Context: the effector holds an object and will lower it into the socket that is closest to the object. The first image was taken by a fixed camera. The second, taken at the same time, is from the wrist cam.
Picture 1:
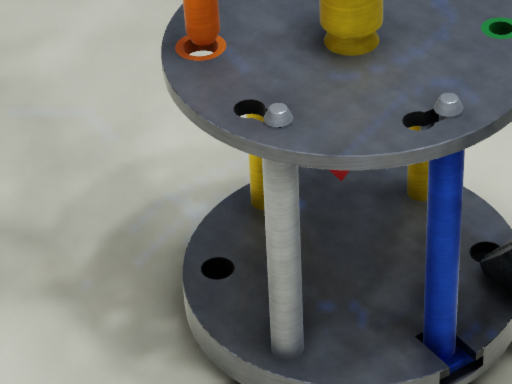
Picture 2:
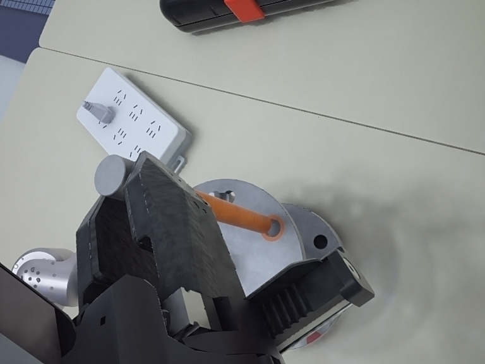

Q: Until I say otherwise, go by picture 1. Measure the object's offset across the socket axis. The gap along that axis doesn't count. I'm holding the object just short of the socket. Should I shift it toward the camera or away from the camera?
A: I should shift it away from the camera.
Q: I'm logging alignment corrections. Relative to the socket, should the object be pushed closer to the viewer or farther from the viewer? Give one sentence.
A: It should be pushed farther from the viewer.
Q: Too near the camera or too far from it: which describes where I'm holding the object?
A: Too near the camera.
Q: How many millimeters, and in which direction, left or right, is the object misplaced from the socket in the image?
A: 1.2 mm, right
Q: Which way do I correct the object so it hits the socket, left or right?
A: left
